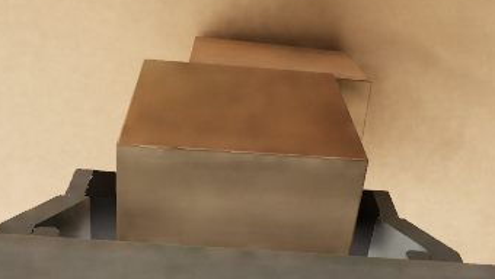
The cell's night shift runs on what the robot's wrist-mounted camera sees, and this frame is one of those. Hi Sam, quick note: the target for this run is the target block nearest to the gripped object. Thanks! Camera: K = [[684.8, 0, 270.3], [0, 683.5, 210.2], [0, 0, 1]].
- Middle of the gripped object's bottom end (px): (232,152)
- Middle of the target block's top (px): (271,158)
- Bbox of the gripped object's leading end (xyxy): [140, 56, 333, 233]
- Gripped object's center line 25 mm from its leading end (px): (233,189)
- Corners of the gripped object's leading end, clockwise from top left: (143,56), (333,72), (307,233), (140,223)
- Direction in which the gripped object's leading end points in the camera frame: [-0.06, -0.51, 0.86]
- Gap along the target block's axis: 5 mm
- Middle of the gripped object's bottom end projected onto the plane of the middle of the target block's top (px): (231,147)
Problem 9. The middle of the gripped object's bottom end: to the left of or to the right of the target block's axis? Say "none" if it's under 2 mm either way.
Left
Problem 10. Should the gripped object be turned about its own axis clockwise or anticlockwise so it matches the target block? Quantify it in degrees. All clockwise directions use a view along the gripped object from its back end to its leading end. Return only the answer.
Clockwise, 1°
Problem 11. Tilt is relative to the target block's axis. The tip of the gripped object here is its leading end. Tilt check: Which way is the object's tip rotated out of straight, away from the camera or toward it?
The tip is rotated 9° toward the camera.
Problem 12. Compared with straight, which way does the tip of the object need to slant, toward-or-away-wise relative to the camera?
Away from the camera
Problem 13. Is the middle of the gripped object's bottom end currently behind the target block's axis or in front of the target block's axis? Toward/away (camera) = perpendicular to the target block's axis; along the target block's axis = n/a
In front
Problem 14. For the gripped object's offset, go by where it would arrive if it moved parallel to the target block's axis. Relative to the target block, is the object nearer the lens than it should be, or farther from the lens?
Nearer
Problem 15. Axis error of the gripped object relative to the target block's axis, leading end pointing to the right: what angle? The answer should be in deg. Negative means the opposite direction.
1
